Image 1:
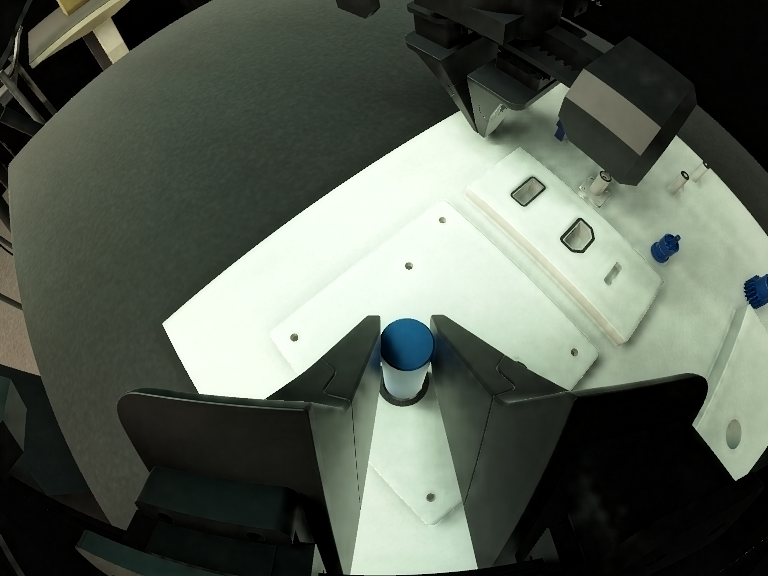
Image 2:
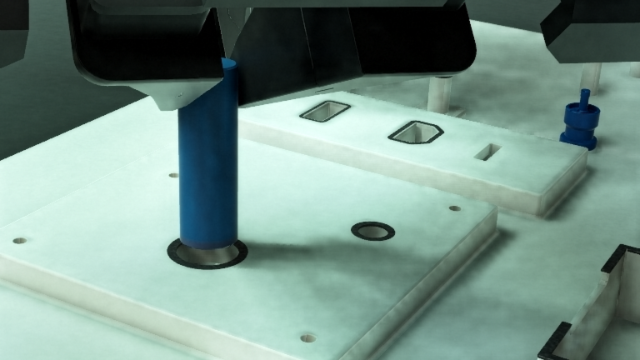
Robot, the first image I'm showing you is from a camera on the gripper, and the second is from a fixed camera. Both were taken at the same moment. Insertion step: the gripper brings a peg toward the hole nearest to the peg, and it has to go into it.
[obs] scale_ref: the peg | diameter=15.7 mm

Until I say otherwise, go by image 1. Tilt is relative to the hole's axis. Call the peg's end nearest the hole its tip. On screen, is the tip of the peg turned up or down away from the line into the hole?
down
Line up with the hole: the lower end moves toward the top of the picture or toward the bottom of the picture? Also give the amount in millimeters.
0 mm
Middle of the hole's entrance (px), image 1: (402, 380)
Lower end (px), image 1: (403, 379)
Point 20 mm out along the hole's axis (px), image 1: (403, 374)
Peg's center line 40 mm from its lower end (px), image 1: (406, 352)
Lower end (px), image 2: (208, 239)
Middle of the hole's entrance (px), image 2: (207, 250)
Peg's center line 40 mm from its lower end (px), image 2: (207, 96)
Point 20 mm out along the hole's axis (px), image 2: (208, 183)
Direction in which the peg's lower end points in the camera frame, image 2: [-0.02, 0.95, 0.32]
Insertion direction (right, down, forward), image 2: [-0.05, 0.92, 0.40]
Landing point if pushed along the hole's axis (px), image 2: (208, 250)
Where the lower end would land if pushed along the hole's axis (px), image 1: (403, 380)
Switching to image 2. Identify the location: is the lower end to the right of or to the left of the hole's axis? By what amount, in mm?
0 mm
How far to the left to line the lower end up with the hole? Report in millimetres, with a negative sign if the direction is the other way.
0
